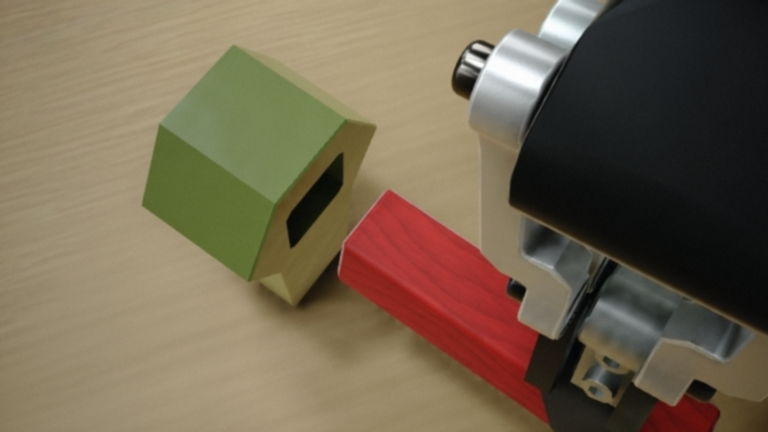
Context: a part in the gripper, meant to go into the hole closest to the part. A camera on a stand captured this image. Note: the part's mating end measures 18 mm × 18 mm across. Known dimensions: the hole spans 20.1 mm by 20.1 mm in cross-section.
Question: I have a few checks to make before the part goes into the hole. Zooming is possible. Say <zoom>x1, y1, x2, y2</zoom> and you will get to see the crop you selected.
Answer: <zoom>230, 10, 560, 340</zoom>
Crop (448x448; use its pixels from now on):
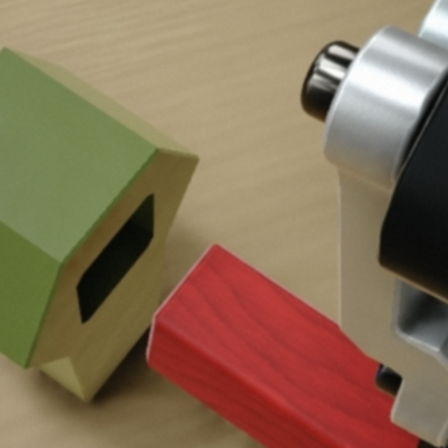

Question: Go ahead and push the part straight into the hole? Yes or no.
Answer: No. Roll the part 6.4° counterclockwise, as seen from its tail end. Then push it straight in.

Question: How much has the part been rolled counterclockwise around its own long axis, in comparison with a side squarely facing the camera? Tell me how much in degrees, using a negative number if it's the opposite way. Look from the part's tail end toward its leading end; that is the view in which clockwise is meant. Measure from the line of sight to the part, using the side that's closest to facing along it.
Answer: -24.3
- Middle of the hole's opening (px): (117, 260)
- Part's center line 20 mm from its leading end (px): (279, 371)
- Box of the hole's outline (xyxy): [75, 188, 154, 327]
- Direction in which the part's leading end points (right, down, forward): [-0.82, -0.55, 0.17]
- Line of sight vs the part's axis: 79.7°
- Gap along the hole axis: 12.1 mm
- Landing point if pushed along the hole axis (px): (117, 259)
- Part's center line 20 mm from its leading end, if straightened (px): (279, 371)
